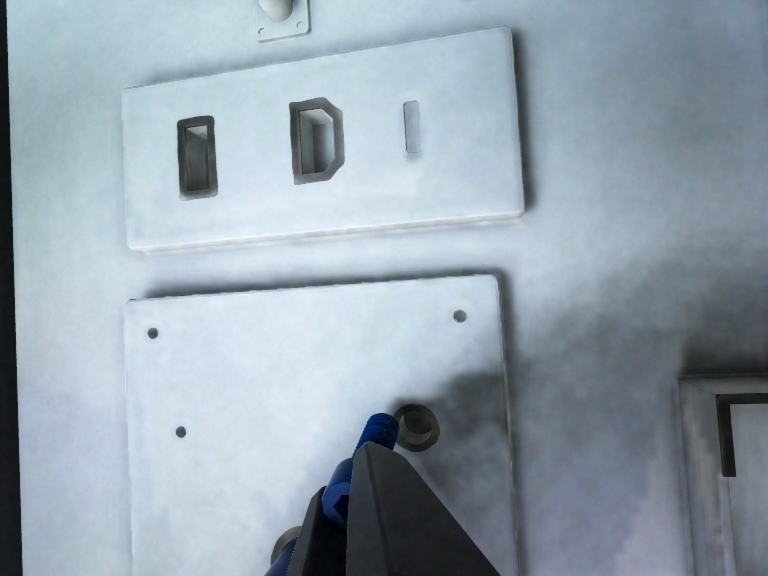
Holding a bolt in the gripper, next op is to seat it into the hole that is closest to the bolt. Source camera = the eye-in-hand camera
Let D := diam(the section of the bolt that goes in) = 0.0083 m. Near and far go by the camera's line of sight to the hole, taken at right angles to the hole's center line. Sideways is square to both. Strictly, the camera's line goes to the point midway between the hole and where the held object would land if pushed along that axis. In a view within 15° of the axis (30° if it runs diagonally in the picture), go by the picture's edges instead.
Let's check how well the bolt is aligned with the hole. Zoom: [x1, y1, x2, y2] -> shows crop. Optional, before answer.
[310, 350, 450, 490]
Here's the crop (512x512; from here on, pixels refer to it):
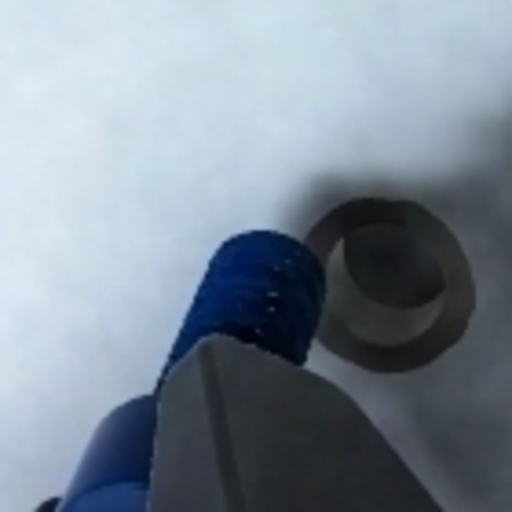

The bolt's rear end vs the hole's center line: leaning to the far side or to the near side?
Far side

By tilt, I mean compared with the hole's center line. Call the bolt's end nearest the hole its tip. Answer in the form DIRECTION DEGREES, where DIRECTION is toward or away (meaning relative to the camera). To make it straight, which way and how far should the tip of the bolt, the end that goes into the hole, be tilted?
away 17

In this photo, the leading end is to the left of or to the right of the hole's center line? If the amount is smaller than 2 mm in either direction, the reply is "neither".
Left

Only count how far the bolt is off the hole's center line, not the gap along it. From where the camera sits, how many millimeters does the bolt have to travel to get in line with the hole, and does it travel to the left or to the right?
7.2 mm, to the right

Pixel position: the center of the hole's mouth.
(383, 285)

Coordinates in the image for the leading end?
(268, 278)

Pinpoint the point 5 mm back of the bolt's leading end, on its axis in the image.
(252, 321)

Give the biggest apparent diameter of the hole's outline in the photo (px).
125

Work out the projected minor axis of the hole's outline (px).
118

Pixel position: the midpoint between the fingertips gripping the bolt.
(179, 466)

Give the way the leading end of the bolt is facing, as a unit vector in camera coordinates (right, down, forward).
[0.21, -0.30, 0.93]

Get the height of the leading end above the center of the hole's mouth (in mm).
7.4

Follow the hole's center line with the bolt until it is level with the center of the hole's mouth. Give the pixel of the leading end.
(287, 252)

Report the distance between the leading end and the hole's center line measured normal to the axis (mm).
7.4
